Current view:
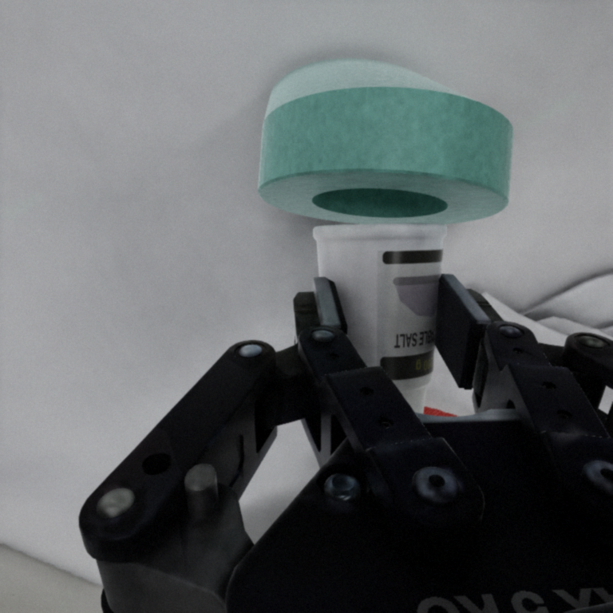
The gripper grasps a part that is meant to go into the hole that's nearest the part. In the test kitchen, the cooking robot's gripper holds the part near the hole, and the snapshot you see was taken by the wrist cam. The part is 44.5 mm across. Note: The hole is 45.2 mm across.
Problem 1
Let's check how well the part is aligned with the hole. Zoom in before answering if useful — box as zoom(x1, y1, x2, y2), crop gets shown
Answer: zoom(190, 50, 500, 360)
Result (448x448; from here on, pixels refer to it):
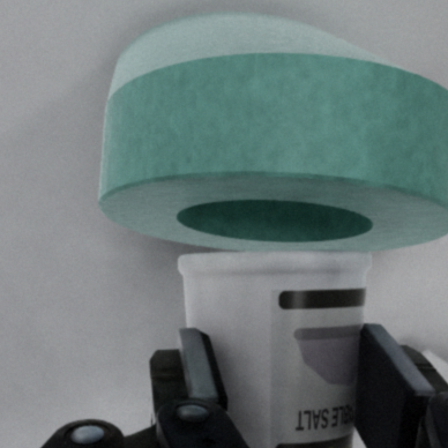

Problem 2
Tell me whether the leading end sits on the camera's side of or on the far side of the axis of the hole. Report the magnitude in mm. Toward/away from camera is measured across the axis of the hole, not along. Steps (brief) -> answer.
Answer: Leading end at (273, 251), hole at (272, 223)
Gap along the axis ≈ 6.4 mm
Pushed straight in, it lands at (275, 224)
Its miss has a component of 0.2 px away from the camera
Scale that way ≈ 0.91 px/mm
Offset = 0.2 / 0.91 = 0.2 mm
So: Far side, 0.2 mm

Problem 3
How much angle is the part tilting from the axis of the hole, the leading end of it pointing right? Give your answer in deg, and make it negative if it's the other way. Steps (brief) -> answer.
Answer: Leading end at (273, 251)
30 mm back along its center line: (271, 378)
If it were straight, that would be at (263, 380)
The difference has a component of 7.6 px right
At about 4.28 px/mm, that's 7.6 / 4.28 = 1.8 mm
Its back end leans asin(1.8 / 30) = 3° that way, so its leading end points left
So: -3

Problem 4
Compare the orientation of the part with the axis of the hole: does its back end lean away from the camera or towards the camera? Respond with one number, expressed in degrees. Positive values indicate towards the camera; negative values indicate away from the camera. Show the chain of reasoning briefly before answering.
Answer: If it were straight, the part would be seen about 80° from end-on
It's seen about 89° from end-on
Its back end leans 89 - 80 = 9° away from the camera, so its leading end points towards the camera
So: -9

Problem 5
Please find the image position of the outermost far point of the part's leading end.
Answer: (272, 252)

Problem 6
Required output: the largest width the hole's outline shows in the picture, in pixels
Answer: 197 px

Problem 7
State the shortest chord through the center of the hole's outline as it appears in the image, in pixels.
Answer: 41 px

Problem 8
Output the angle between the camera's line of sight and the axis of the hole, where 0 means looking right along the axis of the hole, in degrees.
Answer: 78 deg

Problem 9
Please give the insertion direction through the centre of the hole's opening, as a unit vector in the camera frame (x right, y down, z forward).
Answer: [0.07, -1.00, 0.00]

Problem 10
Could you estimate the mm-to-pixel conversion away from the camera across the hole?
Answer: 0.9

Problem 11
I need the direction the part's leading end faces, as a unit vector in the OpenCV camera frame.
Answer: [-0.01, -0.99, -0.15]

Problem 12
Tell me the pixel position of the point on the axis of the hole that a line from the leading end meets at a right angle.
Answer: (270, 251)
